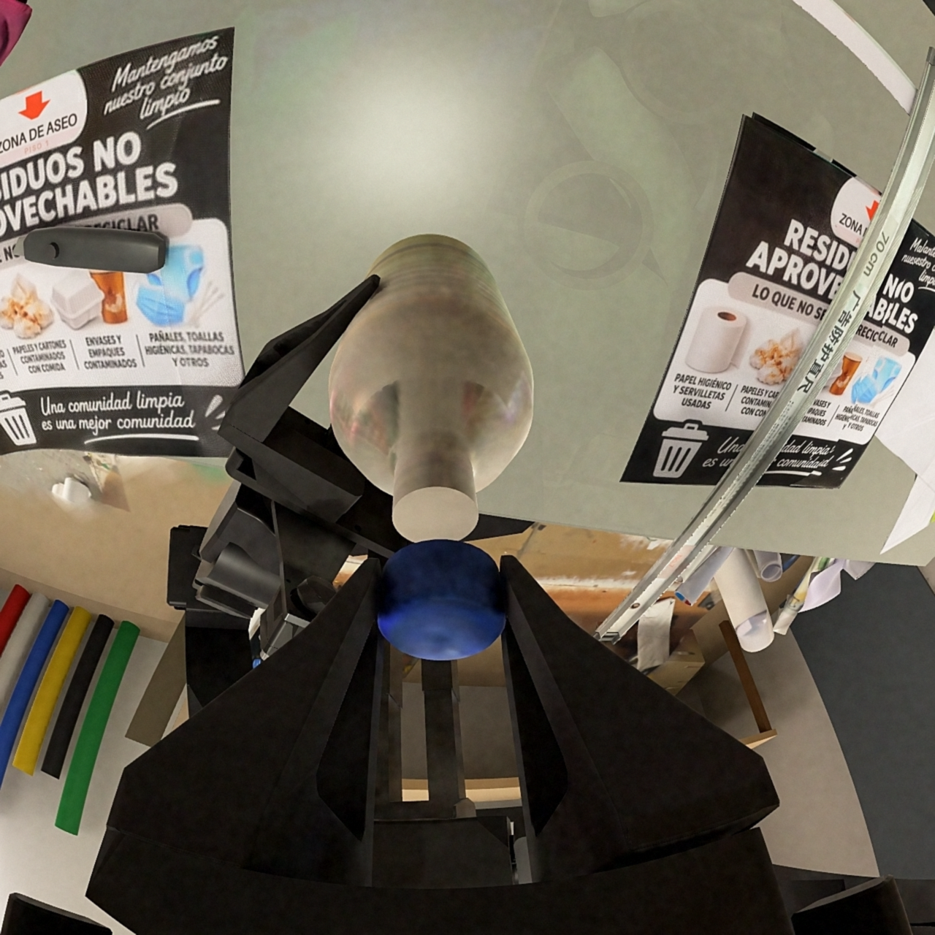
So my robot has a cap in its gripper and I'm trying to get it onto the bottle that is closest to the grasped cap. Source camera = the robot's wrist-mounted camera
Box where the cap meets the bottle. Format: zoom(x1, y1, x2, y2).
zoom(290, 430, 540, 680)
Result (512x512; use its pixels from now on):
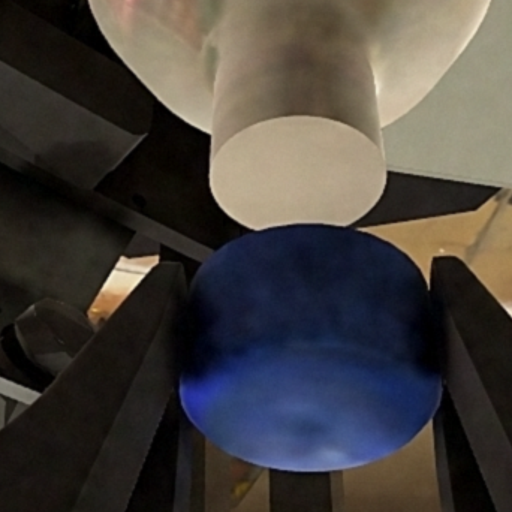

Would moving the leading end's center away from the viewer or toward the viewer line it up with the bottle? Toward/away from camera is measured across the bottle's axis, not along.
Away

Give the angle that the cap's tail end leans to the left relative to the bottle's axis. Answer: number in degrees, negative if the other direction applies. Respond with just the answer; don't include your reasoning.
1.4

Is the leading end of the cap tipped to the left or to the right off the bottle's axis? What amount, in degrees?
Right, 1.4°

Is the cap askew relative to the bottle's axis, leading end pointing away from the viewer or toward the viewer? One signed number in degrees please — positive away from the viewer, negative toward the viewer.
4.7

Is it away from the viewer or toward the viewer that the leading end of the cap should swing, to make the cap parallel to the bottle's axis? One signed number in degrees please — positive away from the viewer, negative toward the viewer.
-4.7
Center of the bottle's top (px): (298, 180)
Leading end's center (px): (309, 307)
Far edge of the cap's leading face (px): (312, 377)
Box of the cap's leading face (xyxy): [189, 222, 429, 376]
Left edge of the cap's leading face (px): (188, 308)
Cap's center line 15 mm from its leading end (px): (311, 413)
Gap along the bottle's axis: 23.1 mm
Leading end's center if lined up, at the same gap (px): (304, 321)
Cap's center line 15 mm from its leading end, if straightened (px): (315, 419)
